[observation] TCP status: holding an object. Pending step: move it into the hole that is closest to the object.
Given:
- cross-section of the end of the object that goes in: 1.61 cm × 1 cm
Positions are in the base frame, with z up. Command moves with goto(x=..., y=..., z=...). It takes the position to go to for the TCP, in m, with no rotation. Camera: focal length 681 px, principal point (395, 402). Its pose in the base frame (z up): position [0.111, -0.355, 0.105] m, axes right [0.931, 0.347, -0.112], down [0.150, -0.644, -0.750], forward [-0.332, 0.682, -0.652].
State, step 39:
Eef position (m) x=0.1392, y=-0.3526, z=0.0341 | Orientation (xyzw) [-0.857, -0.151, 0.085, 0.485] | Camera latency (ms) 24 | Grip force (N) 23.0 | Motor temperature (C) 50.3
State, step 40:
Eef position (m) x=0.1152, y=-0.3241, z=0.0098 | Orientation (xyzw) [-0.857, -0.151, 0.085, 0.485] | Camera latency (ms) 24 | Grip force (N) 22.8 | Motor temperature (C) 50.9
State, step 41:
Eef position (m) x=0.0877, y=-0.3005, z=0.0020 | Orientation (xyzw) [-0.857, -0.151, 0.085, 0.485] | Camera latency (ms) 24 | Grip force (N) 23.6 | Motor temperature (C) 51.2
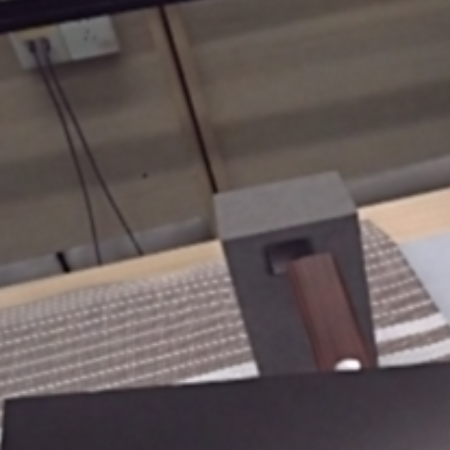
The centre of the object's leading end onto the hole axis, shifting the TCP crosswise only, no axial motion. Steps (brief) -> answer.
Now at x=0.0877, y=-0.3005, z=0.0020
Move by x=-0.0040, y=-0.0028, z=-0.0088
x: 0.0877 - 0.0040 = 0.0837
y: -0.3005 - 0.0028 = -0.3033
z: 0.0020 - 0.0088 = -0.0068
Answer: goto(x=0.0837, y=-0.3033, z=-0.0068)
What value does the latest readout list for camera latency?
24 ms
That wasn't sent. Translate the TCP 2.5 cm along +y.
goto(x=0.0877, y=-0.2755, z=0.0020)
